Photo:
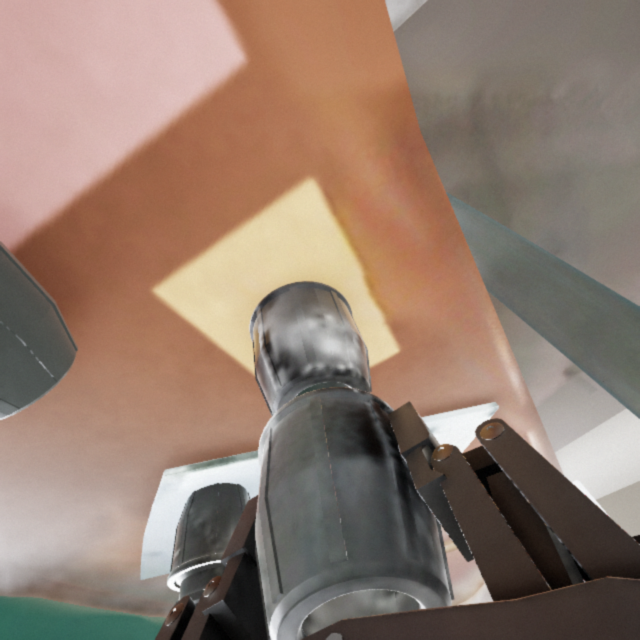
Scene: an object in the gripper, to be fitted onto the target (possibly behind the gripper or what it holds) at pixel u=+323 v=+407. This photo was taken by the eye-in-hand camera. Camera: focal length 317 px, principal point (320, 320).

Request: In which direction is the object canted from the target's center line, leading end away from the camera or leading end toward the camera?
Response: Away
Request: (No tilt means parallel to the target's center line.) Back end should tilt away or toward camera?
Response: away
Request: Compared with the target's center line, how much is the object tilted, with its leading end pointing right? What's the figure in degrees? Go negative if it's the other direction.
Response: 4
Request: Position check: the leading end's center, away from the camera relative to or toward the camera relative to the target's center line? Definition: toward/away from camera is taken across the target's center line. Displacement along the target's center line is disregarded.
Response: Away
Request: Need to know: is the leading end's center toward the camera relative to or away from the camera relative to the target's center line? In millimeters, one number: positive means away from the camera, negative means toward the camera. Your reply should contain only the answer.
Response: 4.2
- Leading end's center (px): (333, 449)
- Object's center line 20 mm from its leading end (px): (342, 505)
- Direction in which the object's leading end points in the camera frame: [-0.08, -0.35, 0.93]
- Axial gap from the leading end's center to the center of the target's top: 13.5 mm
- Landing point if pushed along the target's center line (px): (324, 414)
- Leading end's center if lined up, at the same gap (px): (332, 442)
